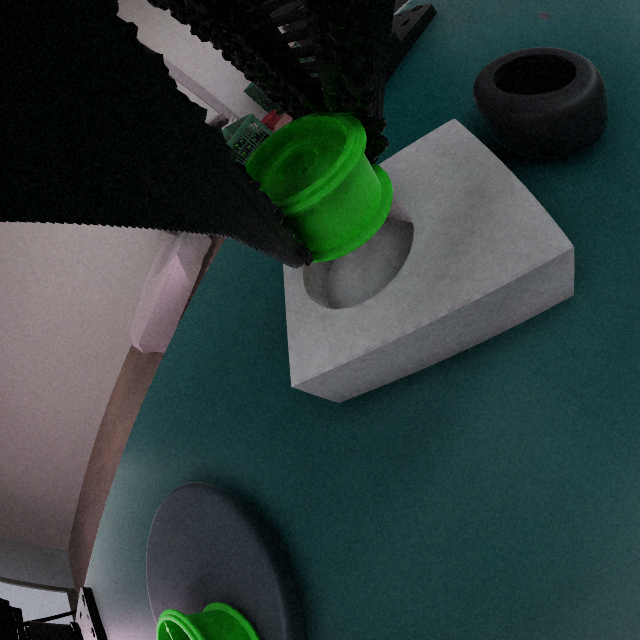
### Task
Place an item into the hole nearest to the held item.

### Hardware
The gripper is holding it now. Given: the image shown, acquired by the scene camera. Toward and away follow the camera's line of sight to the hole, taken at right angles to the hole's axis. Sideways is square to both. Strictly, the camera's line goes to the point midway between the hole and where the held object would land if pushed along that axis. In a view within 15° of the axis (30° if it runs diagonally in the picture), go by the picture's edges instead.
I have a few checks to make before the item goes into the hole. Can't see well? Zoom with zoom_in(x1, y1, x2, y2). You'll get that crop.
zoom_in(220, 120, 470, 370)
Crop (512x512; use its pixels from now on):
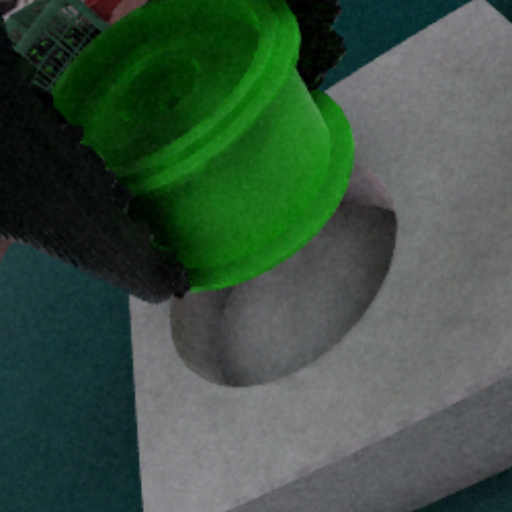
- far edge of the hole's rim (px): (220, 209)
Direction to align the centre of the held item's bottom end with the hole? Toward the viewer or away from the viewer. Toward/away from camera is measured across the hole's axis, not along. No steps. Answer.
toward
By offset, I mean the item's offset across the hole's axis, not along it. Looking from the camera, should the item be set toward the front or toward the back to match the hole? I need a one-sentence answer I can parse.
It should be set toward the front.
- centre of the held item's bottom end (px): (233, 184)
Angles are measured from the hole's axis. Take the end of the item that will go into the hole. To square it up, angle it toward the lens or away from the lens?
Toward the lens
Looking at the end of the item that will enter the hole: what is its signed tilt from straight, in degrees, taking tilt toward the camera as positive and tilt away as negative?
-11°
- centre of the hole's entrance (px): (273, 263)
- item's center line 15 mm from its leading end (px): (176, 110)
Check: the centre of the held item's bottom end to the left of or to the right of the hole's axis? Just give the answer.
right
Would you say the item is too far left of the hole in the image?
No
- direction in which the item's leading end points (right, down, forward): [0.47, 0.33, 0.82]
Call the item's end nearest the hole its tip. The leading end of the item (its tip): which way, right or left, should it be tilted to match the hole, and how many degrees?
Right, 6°
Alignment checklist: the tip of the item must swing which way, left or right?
right
